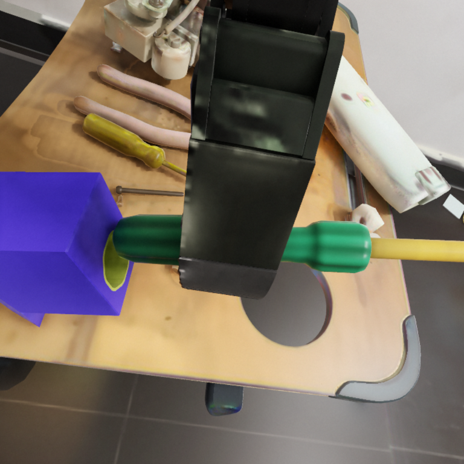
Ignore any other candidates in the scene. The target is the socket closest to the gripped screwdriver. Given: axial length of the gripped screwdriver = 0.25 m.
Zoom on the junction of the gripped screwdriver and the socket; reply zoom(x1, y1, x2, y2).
zoom(40, 140, 220, 320)
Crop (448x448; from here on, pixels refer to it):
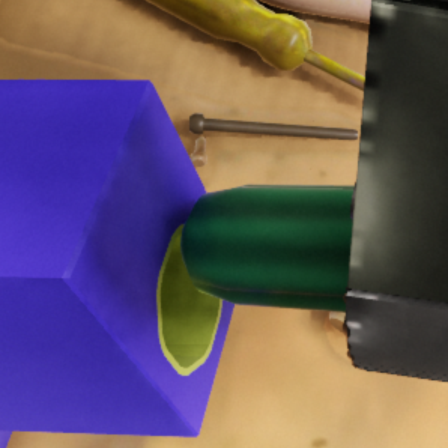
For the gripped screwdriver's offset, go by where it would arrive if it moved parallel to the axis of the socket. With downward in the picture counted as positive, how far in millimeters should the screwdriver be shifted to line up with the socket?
+10.5 mm
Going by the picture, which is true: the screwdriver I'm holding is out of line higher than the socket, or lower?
higher
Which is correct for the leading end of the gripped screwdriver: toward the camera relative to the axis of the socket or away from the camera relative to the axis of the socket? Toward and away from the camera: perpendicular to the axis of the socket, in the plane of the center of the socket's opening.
toward
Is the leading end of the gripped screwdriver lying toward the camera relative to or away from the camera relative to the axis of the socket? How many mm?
toward, 5.0 mm
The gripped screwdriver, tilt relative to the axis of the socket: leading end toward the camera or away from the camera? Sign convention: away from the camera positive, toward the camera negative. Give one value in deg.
0
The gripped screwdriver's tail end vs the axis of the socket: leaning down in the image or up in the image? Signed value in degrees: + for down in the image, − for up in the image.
+1
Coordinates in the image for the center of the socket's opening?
(192, 296)
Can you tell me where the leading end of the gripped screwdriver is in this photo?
(192, 241)
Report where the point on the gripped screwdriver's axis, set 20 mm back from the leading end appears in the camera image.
(295, 246)
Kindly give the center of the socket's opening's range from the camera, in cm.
16.3 cm
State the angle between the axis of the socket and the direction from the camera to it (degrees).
67 degrees
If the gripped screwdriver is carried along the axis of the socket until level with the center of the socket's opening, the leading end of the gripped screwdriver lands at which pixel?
(183, 241)
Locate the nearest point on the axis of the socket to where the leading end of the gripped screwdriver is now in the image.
(200, 296)
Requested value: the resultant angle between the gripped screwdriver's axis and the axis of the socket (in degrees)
1 degree
